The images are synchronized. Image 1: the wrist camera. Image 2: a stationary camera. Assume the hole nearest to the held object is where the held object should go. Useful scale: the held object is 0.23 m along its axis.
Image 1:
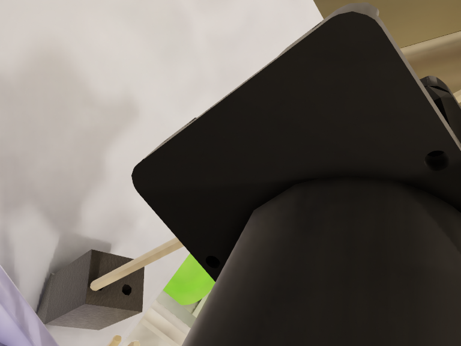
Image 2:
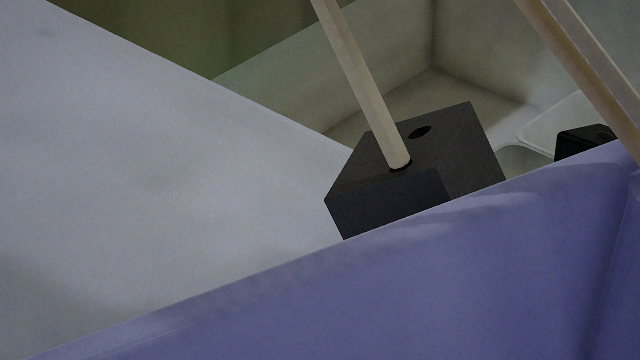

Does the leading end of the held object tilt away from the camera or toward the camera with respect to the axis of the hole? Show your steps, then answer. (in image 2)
If it were straight, the held object would be seen about 70° from end-on
It's seen about 74° from end-on
Its rear end leans 74 - 70 = 4° away from the camera, so its leading end points toward the camera
Answer: Toward

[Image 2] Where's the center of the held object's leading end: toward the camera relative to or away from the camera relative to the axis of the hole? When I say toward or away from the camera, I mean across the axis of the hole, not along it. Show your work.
Image 2: leading end at (401, 164), hole at (401, 166)
Image 1: leading end at (93, 286), hole at (98, 284)
Let g be the gap along the axis, d the offset away from image 2's camera, and s the offset to the right in image 2
s ≈ 0.2 mm
In image 2 it looks 0.3 mm out along the axis: 0.94 g + 0.35 d = 0.3
In image 1 it looks -3.2 mm out along the axis: 0.52 g + 0.84 d - 0.14 s = -3.2
Solving: g = 2.2 mm, d = -5.2 mm
Answer: Toward
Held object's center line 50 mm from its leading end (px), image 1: (142, 261)
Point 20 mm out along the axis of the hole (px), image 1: (114, 275)
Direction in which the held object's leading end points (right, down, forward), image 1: [-0.73, 0.44, 0.52]
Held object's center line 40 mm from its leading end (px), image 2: (340, 37)
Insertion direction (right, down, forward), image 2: [0.42, 0.84, 0.34]
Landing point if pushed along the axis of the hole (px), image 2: (404, 171)
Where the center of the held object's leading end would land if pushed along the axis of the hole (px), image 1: (91, 287)
